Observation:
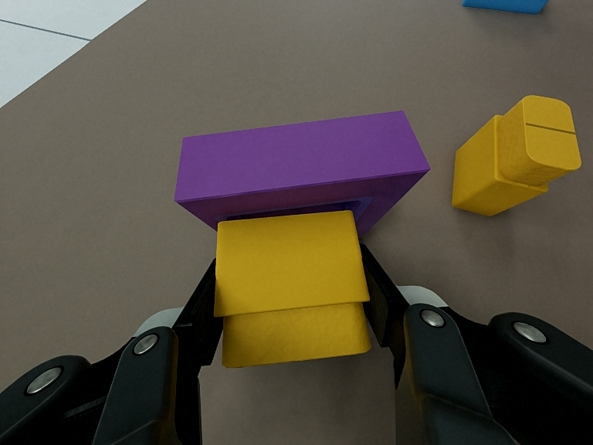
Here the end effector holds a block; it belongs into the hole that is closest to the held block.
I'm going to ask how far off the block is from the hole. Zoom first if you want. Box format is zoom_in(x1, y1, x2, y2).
zoom_in(150, 175, 420, 445)
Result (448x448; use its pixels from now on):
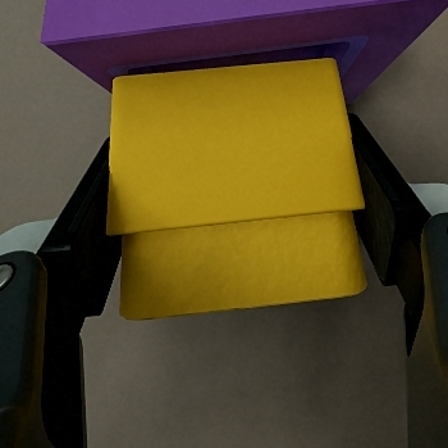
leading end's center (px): (228, 85)
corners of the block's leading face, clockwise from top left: (109, 76), (338, 56), (314, 92), (144, 107)
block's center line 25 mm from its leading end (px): (234, 167)
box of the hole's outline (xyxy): [123, 40, 353, 102]
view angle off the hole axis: 68°
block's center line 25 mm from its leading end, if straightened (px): (236, 166)
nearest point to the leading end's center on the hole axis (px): (242, 83)
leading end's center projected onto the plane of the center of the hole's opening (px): (227, 77)
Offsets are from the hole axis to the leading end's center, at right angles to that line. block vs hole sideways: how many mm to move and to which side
4.6 mm, right
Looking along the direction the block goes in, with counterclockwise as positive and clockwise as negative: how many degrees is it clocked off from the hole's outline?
-2°
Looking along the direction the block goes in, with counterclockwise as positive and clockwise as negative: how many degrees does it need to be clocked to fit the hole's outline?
2°
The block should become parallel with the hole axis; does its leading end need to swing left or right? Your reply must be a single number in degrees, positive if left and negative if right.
1
